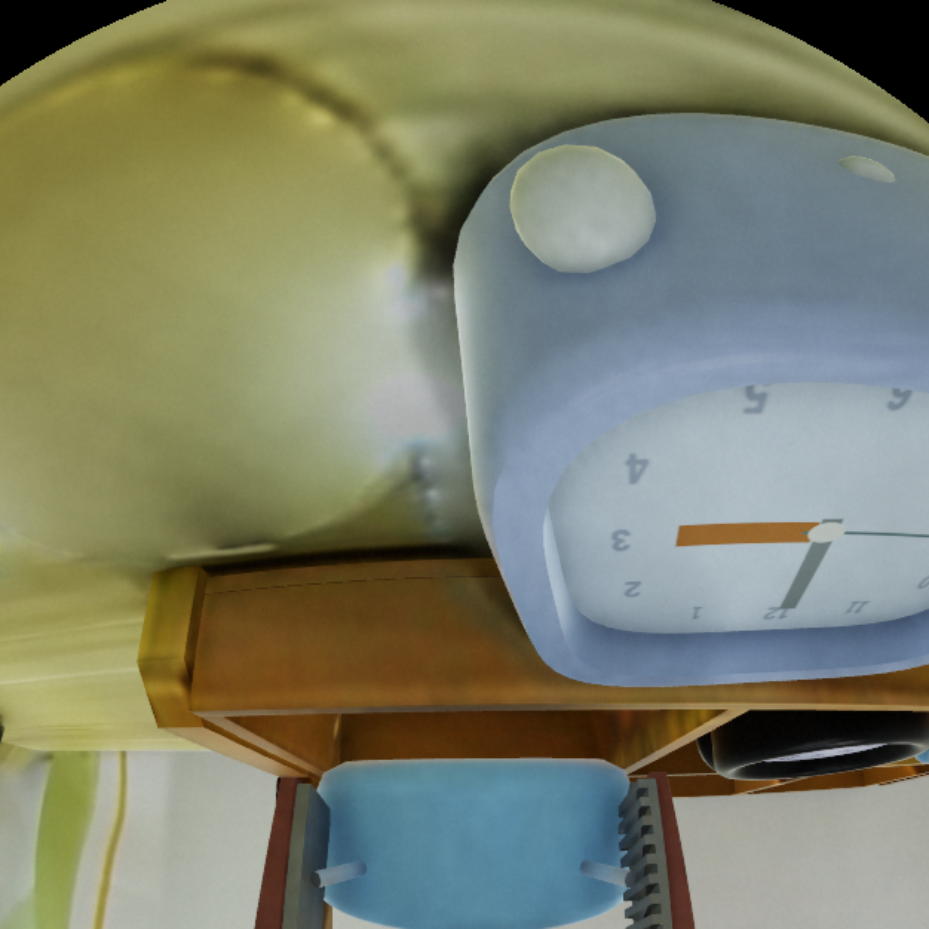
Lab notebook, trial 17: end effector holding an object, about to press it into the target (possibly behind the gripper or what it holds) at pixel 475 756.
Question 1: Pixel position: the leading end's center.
[474, 761]

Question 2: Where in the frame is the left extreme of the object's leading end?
[339, 762]

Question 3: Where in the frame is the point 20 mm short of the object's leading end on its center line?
[474, 832]

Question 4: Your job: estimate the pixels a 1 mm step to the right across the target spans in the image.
3.0

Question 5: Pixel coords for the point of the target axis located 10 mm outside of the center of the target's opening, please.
[476, 785]

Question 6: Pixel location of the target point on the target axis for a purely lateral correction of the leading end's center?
[475, 774]

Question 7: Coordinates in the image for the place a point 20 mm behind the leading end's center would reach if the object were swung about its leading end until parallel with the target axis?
[475, 833]

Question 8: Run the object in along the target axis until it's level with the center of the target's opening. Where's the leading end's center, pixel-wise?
[474, 740]

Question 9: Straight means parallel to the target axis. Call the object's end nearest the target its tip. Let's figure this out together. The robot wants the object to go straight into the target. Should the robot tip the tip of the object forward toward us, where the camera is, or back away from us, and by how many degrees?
Back away from us, 8 degrees.

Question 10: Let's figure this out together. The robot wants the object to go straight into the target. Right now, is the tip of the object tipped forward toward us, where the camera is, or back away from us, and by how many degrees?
Forward toward us, 8 degrees.

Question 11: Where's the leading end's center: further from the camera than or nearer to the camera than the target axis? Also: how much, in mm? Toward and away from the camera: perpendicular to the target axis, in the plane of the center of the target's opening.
Can't tell exactly from this view: probably between 35 mm nearer and 22 mm nearer. I'd look again from closer, or from another side.
